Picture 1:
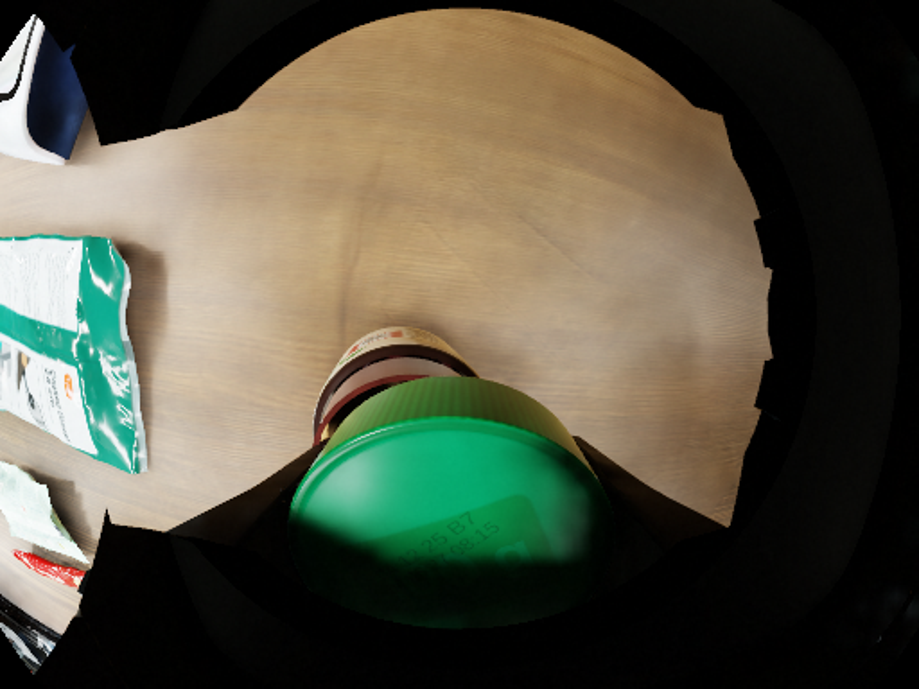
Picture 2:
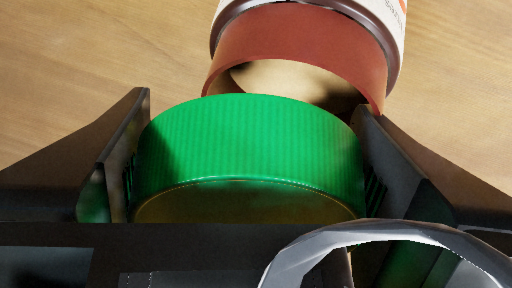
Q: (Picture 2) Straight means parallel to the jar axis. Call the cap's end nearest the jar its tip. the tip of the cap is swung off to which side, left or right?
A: left
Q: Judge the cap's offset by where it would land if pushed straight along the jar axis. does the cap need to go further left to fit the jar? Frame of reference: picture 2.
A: no
